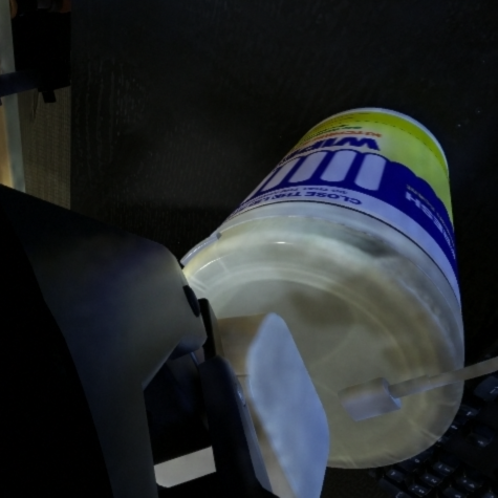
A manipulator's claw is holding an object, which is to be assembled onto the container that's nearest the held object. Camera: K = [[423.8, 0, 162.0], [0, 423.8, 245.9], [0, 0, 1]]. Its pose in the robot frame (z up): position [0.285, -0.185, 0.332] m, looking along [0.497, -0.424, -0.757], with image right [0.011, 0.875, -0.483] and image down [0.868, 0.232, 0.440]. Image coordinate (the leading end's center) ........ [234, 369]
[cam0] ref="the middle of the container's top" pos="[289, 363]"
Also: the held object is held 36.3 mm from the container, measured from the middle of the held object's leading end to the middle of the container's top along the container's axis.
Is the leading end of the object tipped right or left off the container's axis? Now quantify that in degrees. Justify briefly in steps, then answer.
Leading end at [234, 369]
10 mm back along its center line: [221, 394]
If it were straight, that would be at [221, 394]
The difference has a component of 0.6 px right
At about 3.91 px/mm, that's 0.6 / 3.91 = 0.2 mm
Its back end leans asin(0.2 / 10) = 1° that way, so its leading end points left
=> Left, 1°

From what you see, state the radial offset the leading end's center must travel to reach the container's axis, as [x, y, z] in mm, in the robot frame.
[25.4, 9.6, 0.0]

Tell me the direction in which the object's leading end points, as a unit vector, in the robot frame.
[0.01, -0.02, -1.00]

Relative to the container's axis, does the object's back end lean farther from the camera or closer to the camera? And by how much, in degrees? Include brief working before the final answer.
If it were straight, the object would be seen about 48° from end-on
It's seen about 47° from end-on
Its back end leans 48 - 47 = 1° closer to the camera, so its leading end points farther from the camera
=> Closer, 1°

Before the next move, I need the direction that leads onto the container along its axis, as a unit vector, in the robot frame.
[0.00, 0.00, -1.00]

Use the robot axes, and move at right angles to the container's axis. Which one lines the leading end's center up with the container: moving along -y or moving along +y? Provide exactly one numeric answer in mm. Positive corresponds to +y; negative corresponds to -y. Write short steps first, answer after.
Move right ≈ 14.3 mm, along [0.19, 0.98, 0.00]
Move farther from the camera ≈ 23.1 mm, along [0.98, -0.19, 0.00]
y: 14.3 × 0.98 + 23.1 × -0.19 = 9.6 mm
=> 9.6

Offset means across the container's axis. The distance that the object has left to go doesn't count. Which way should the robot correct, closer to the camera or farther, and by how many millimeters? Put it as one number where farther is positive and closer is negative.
+23.1 mm

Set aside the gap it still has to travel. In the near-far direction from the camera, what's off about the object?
It's too near the camera.
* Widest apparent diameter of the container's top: 310 px
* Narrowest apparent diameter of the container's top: 213 px
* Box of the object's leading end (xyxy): [152, 310, 329, 417]
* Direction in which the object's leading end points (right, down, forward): [0.47, -0.44, 0.77]
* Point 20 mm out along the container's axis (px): [273, 402]
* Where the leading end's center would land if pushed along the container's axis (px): [271, 300]
